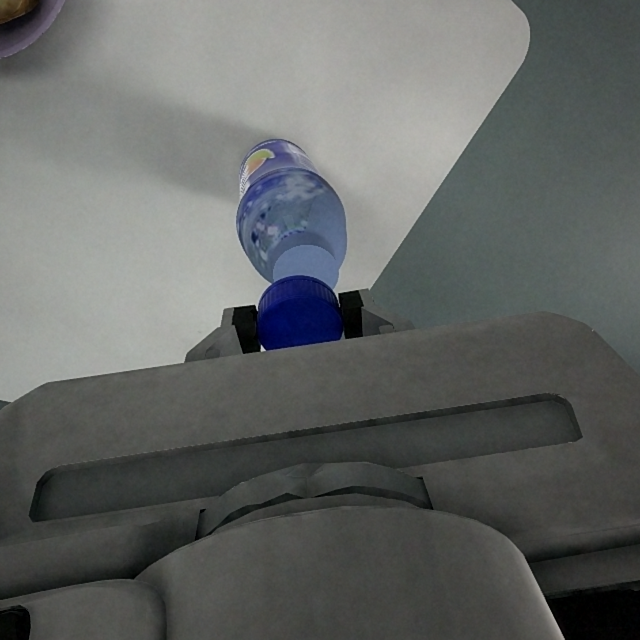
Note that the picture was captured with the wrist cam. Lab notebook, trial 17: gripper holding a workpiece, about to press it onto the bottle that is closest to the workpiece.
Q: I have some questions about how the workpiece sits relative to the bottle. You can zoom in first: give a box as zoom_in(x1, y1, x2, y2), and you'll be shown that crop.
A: zoom_in(180, 220, 330, 370)
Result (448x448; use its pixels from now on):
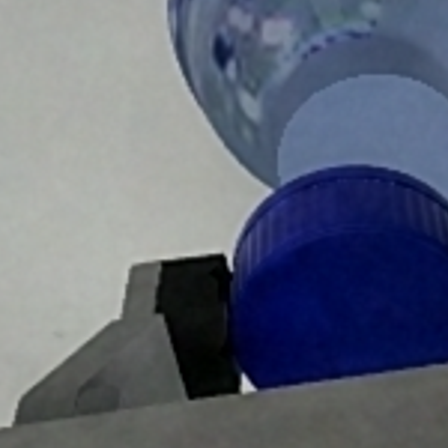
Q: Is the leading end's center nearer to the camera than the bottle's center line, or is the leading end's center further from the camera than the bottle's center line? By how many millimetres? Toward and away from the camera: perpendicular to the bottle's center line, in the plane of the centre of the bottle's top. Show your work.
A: Leading end at (354, 271), bottle at (378, 164)
Gap along the axis ≈ 17.2 mm
Pushed straight on, it lands at (343, 219)
Its miss has a component of 45.1 px further from the camera
Scale that way ≈ 4.94 px/mm
Offset = 45.1 / 4.94 = 9.1 mm
Answer: further, 9.1 mm
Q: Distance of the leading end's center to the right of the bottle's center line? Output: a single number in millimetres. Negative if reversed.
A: -8.2
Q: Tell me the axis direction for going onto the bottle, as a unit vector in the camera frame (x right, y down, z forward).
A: [-0.16, -0.56, 0.81]
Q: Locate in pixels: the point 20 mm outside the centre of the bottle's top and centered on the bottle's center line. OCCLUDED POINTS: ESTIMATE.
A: (394, 222)
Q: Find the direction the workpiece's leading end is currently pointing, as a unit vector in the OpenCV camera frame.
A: [-0.11, -0.57, 0.81]
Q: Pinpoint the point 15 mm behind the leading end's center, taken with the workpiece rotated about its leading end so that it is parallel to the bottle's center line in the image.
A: (366, 323)
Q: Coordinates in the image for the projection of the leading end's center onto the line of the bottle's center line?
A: (392, 213)
